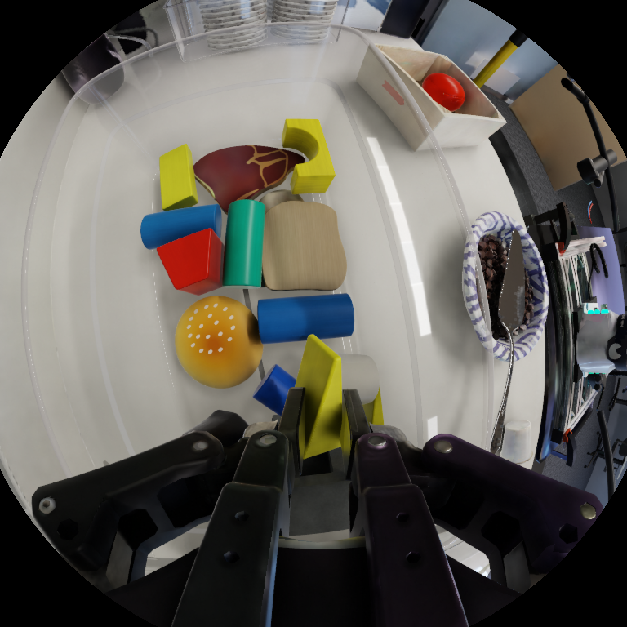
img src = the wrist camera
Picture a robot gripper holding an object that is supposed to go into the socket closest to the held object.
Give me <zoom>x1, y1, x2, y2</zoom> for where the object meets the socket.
<zoom>210, 270, 460, 520</zoom>
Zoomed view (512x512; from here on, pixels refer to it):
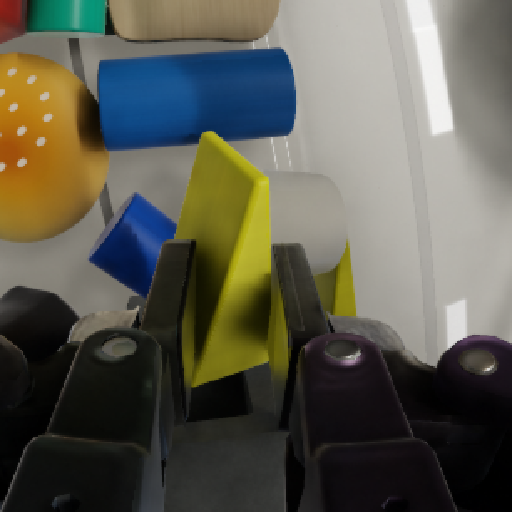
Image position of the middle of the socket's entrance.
(204,384)
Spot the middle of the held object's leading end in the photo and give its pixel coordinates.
(209,335)
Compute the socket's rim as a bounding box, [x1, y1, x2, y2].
[161, 351, 254, 424]
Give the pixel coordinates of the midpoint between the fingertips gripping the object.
(227,281)
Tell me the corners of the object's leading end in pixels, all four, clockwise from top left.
(154,310), (224,290), (273,362), (190,390)
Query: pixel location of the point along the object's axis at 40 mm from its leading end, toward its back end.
(191,192)
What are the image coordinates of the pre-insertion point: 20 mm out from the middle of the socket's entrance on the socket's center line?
(194,319)
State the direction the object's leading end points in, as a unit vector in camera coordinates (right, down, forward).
[0.09, 0.96, 0.26]
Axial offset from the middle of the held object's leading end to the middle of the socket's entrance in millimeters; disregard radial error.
16 mm
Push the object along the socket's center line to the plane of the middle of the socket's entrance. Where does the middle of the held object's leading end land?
(217,388)
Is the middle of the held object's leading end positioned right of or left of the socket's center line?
right
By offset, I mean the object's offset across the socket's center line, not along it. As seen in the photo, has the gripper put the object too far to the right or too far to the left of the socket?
It has put it too far to the right.
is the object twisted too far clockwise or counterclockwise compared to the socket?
counterclockwise
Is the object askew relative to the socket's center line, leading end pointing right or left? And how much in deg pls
0 degrees
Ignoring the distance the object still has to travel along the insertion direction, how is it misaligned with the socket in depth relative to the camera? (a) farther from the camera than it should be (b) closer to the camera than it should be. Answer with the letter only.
b
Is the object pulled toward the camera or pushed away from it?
pulled
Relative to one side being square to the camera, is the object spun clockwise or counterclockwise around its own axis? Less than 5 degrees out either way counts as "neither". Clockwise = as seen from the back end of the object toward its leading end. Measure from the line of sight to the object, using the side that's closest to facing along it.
counterclockwise
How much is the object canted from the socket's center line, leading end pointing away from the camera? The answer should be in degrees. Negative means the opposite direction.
16
